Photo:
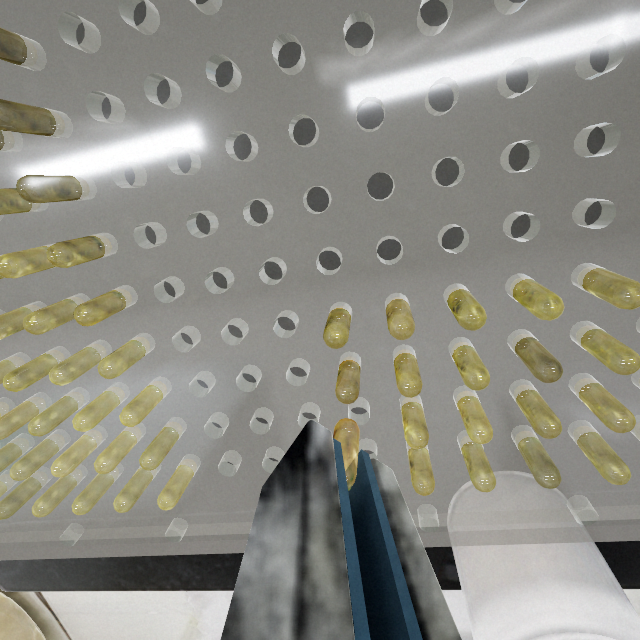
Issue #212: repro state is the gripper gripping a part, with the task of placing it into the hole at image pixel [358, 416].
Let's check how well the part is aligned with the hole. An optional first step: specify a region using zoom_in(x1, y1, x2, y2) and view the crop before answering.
zoom_in(260, 310, 440, 490)
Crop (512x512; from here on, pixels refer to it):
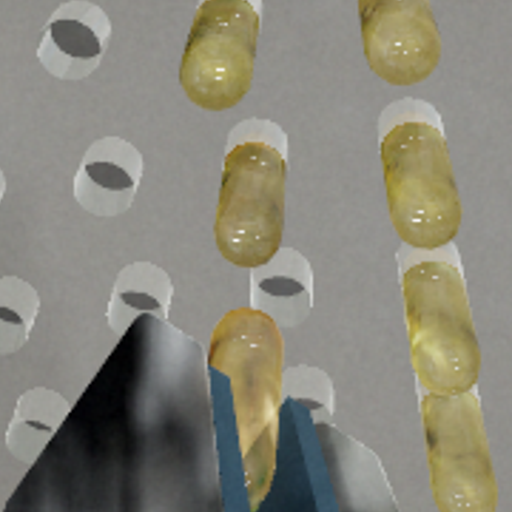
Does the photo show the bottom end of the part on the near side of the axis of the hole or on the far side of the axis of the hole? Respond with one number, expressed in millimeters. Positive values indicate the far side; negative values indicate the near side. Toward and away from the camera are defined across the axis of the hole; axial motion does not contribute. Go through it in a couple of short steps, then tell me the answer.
Leading end at [249, 320], hole at [280, 302]
Gap along the axis ≈ 17.2 mm
Pushed straight in, it lands at [258, 215]
Its miss has a component of 84.5 px to the near side
Scale that way ≈ 8.44 px/mm
Offset = 84.5 / 8.44 = 10.0 mm
Final answer: -10.0
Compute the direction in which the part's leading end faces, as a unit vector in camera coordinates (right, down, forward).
[0.13, -0.41, 0.90]
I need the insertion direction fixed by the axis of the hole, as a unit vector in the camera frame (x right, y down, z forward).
[0.12, -0.35, 0.93]
